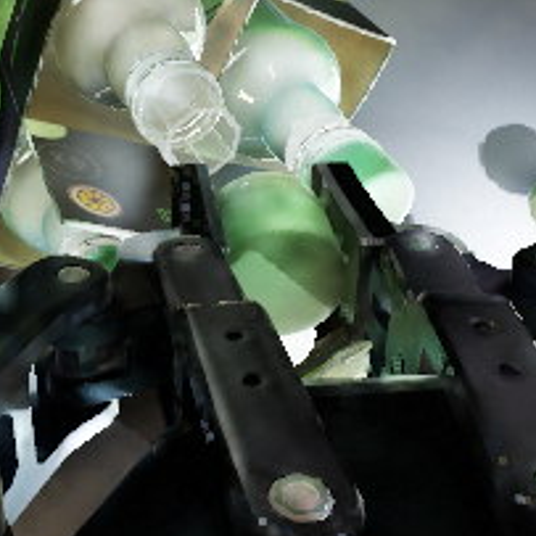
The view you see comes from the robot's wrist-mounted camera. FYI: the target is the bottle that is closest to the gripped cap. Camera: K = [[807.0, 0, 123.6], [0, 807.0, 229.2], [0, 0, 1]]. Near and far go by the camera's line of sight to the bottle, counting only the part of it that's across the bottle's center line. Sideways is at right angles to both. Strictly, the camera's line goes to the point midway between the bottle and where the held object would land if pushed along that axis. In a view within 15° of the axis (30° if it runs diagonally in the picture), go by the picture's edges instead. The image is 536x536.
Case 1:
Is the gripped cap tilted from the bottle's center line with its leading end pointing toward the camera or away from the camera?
Away
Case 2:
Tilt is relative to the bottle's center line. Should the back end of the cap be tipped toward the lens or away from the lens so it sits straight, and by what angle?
Away from the lens, 13°
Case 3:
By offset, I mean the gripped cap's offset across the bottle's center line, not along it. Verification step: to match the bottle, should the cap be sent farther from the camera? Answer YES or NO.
YES
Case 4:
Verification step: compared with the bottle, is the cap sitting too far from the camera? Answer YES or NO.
NO
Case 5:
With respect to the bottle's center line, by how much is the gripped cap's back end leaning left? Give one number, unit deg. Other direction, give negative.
9
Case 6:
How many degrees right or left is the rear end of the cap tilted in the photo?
9° left.
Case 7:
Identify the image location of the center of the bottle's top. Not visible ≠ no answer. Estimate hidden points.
(202, 143)
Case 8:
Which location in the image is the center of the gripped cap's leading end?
(261, 224)
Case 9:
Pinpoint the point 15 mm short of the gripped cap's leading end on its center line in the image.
(274, 263)
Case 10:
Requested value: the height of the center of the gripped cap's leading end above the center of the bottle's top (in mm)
37.8 mm
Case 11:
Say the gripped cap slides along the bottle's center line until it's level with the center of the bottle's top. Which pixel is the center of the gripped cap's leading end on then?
(200, 134)
